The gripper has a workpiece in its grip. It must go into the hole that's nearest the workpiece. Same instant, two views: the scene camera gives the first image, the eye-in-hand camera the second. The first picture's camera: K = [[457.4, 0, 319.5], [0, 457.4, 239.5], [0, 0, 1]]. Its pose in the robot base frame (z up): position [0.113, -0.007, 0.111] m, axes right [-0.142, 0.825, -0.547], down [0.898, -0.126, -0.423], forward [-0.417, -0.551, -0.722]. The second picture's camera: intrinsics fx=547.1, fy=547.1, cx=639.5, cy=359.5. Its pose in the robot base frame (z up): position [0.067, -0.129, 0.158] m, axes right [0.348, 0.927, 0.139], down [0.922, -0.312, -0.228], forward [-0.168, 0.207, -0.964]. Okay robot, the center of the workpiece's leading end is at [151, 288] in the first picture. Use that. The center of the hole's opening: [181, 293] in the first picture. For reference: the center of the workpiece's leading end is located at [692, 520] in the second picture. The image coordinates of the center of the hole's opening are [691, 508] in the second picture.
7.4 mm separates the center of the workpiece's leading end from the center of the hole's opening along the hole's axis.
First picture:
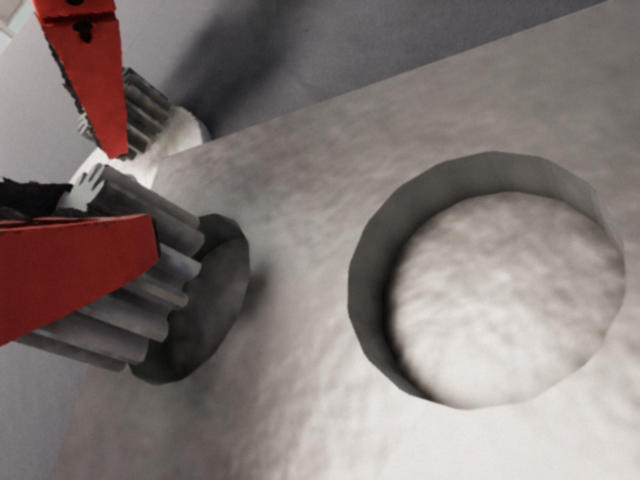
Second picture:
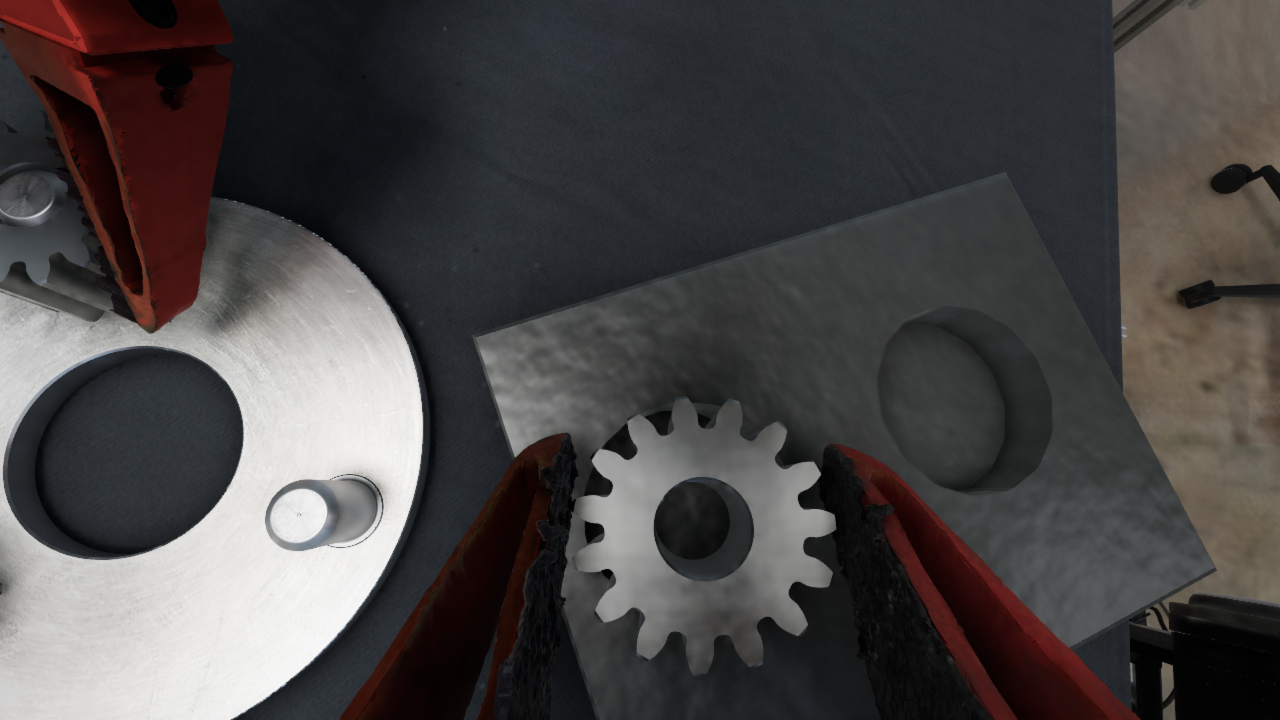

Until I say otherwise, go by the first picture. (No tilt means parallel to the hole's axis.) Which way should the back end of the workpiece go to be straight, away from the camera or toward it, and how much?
Toward the camera, 9 degrees.

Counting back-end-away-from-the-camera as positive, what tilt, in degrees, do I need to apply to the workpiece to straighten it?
-9 degrees

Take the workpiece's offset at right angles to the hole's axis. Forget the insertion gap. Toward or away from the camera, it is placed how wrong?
Too far away from the camera

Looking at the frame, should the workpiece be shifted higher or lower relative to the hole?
Higher
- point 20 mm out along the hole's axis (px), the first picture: [115, 263]
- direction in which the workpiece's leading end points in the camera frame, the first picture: [0.65, 0.45, 0.61]
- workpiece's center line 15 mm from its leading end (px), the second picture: [698, 524]
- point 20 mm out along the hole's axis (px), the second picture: [717, 512]
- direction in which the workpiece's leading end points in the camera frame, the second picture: [0.02, 0.23, 0.97]
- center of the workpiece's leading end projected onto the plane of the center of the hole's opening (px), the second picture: [684, 518]
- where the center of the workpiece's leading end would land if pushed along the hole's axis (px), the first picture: [174, 298]
